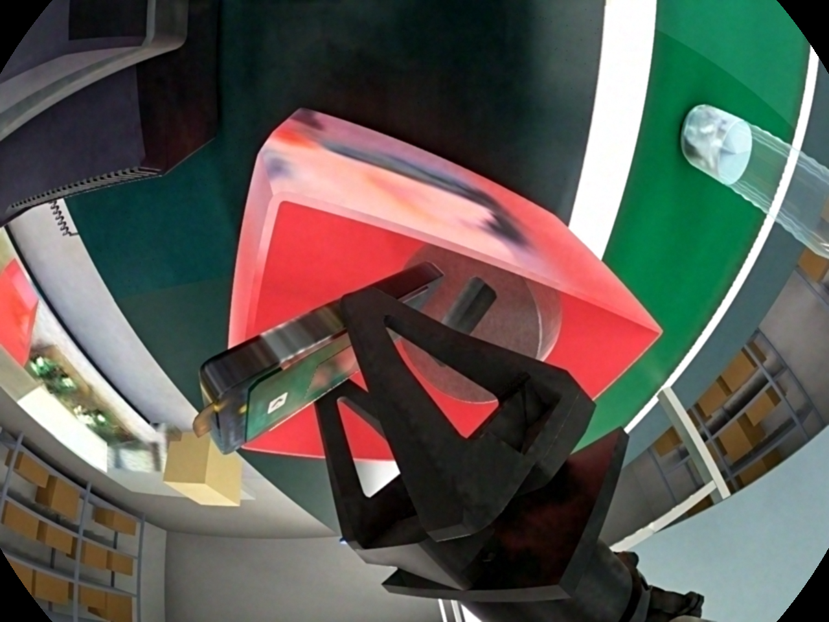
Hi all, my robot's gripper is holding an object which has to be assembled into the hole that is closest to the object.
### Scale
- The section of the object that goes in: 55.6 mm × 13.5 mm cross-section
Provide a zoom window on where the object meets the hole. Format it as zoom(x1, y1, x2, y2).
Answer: zoom(120, 120, 610, 610)
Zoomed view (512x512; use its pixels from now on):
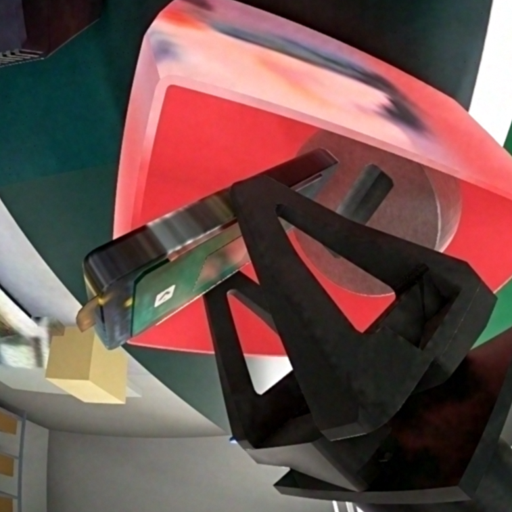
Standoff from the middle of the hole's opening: 18.9 mm

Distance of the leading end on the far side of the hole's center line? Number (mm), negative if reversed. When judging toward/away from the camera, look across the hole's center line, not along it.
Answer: 6.6

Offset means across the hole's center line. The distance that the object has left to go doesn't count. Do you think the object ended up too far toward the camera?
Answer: No
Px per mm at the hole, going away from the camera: 1.6
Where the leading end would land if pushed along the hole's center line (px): (329, 184)
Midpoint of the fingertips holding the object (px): (224, 229)
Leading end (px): (307, 191)
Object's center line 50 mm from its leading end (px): (233, 233)
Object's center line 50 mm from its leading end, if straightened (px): (225, 219)

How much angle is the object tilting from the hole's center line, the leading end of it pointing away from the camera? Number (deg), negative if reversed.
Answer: 1

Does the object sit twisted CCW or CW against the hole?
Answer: It sits twisted 6° CW.

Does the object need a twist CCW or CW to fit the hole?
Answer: It needs a 6° twist CCW.
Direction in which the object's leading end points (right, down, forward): [0.57, -0.34, 0.75]

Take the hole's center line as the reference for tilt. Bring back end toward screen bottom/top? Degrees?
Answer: Toward screen top, 7°
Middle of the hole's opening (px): (352, 214)
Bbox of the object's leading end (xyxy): [280, 148, 340, 229]
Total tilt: 7°
